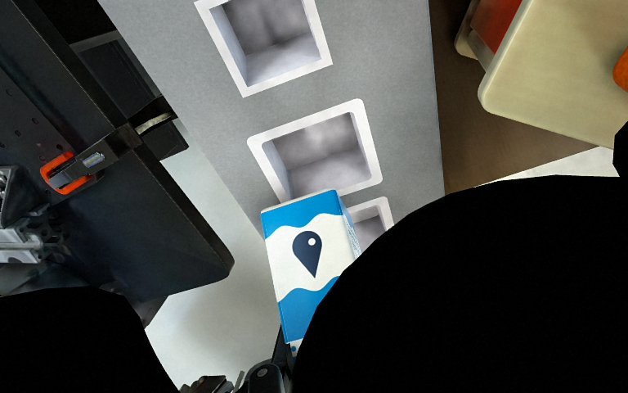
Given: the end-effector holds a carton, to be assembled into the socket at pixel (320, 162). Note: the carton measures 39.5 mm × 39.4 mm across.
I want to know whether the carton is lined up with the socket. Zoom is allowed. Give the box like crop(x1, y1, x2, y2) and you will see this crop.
crop(170, 70, 440, 340)
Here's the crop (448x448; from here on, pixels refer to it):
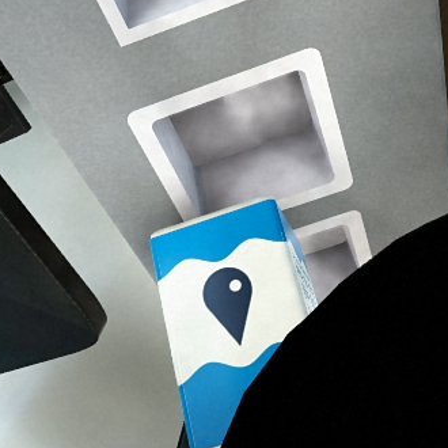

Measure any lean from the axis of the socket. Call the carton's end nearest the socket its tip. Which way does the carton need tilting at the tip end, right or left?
Right

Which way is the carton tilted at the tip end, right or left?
Left

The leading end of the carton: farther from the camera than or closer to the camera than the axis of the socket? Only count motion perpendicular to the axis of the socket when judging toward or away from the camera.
Farther

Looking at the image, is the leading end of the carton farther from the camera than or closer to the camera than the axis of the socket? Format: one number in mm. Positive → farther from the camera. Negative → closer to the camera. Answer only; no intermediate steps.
25

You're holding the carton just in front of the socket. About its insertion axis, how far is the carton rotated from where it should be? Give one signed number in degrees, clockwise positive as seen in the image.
-2°

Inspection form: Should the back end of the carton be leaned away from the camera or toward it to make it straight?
The back end should be leaned 19° toward the camera.

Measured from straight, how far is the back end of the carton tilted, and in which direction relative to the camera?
19°, away from the camera

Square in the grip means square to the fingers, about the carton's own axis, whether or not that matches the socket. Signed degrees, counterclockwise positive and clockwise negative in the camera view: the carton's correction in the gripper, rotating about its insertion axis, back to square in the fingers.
-2°

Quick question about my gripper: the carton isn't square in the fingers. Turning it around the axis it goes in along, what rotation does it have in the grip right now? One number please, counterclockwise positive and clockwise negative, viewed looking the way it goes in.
2°

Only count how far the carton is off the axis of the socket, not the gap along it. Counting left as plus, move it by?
-12 mm

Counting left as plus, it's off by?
12 mm

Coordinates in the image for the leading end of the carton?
(226, 233)

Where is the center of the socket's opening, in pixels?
(249, 153)

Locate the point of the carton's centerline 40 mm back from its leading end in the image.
(256, 355)

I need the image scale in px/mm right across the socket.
3.4

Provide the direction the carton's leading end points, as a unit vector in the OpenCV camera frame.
[-0.23, -0.87, 0.44]

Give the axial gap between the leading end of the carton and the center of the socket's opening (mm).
6 mm

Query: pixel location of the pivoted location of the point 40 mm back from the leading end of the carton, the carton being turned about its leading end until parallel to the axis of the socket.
(247, 339)

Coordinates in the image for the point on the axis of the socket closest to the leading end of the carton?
(252, 167)

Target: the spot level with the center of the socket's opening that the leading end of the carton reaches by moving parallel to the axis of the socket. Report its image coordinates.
(223, 219)
